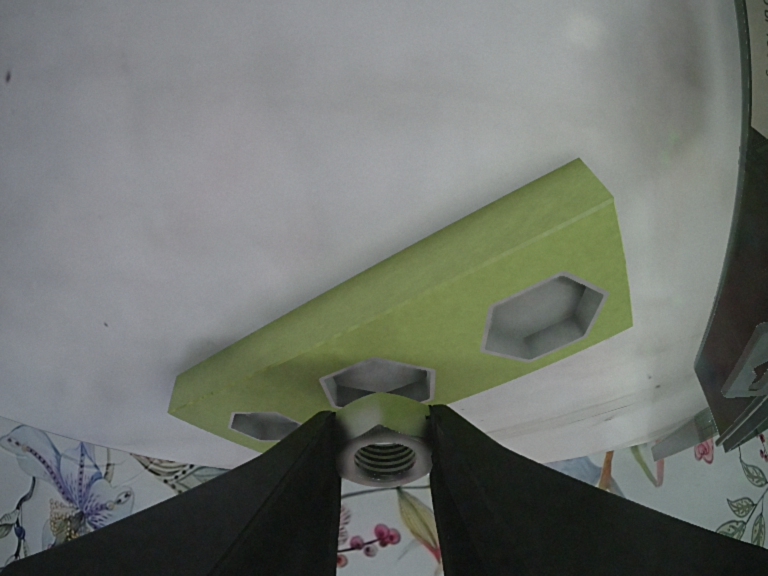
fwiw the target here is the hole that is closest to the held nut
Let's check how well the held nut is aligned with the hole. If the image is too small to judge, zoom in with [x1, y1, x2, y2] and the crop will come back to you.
[270, 300, 500, 530]
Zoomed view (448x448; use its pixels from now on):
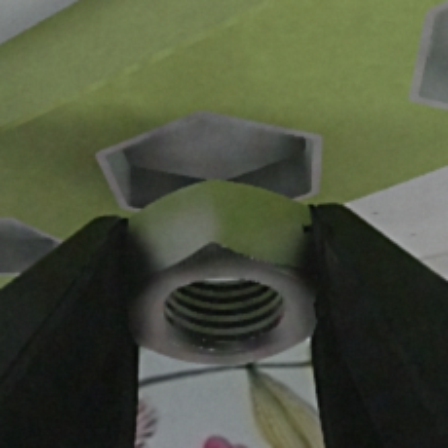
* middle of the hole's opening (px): (214, 176)
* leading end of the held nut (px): (220, 242)
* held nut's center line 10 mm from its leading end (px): (223, 305)
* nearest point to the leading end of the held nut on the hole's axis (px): (218, 251)
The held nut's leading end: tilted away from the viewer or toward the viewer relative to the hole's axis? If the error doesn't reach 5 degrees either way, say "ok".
away
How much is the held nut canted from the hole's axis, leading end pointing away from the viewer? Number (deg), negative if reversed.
16.8
